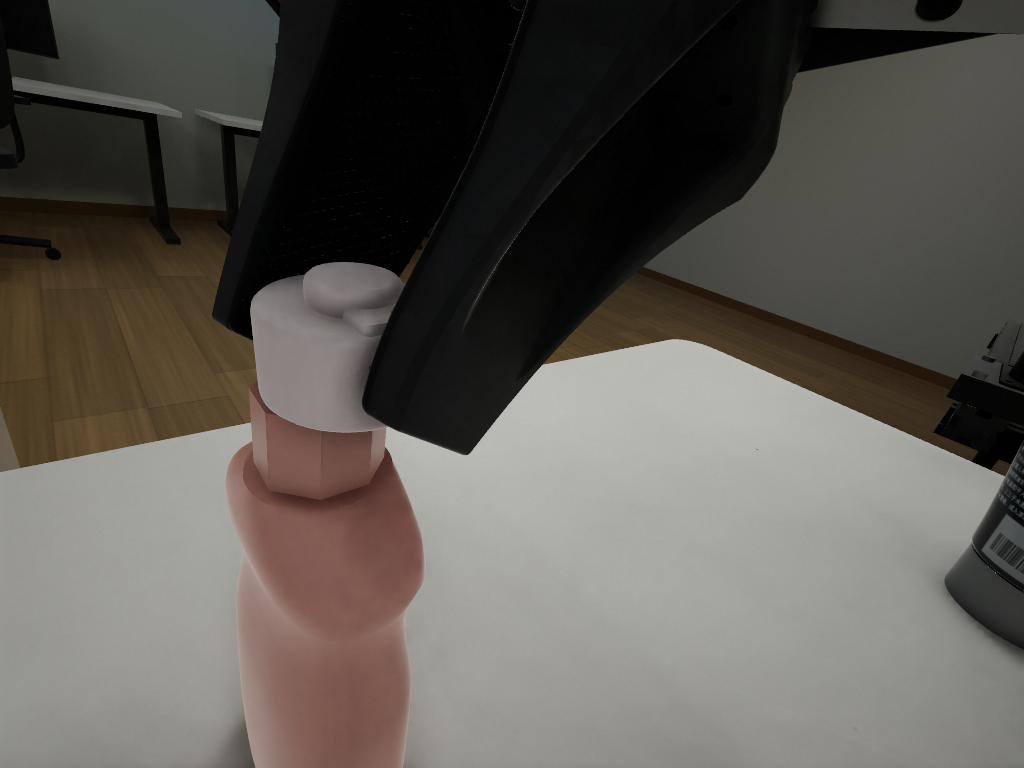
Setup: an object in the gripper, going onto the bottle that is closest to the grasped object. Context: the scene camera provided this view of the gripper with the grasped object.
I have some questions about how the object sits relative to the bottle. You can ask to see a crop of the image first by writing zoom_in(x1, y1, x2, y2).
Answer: zoom_in(170, 230, 480, 540)
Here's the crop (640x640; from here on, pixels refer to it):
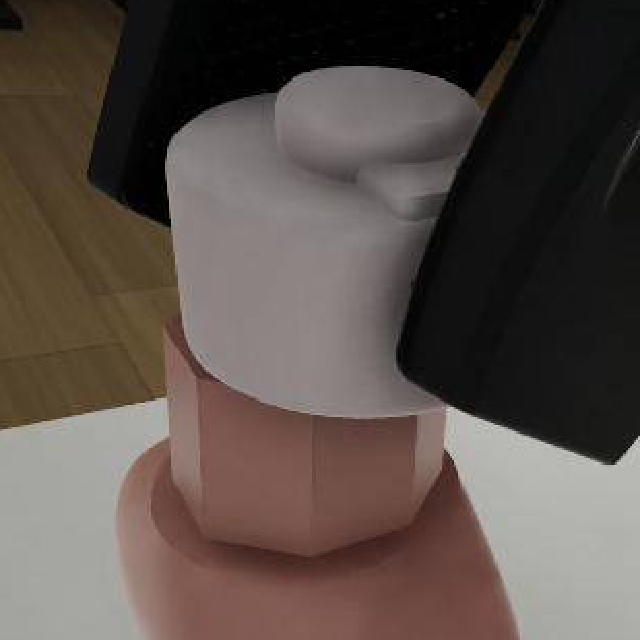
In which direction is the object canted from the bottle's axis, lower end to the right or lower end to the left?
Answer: Right
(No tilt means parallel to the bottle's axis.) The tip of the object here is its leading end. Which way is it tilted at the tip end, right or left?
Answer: right
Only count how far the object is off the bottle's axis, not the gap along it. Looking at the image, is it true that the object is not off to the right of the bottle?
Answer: No
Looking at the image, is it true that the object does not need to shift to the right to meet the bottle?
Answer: Yes
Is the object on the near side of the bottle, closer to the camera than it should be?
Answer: Yes
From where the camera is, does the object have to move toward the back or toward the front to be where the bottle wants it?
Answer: back
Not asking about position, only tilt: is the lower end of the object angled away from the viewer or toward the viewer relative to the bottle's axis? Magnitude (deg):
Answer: Away, 2°
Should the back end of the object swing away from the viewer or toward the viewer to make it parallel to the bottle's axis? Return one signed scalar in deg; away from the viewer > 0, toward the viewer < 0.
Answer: 2
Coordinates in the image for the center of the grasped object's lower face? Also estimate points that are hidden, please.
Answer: (374, 326)
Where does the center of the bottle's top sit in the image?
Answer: (312, 326)
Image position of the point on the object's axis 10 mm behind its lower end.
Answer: (374, 204)
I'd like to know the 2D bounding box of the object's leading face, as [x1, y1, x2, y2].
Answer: [185, 250, 544, 426]
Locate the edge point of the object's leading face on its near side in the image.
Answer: (376, 426)
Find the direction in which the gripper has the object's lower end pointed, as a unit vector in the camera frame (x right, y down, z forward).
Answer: [-0.16, 0.86, 0.48]
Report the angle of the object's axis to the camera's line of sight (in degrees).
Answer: 59°
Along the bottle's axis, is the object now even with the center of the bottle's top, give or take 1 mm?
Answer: Yes
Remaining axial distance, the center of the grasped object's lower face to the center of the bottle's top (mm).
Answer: 1.0 mm
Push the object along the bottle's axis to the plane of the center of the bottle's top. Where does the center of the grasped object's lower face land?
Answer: (374, 337)
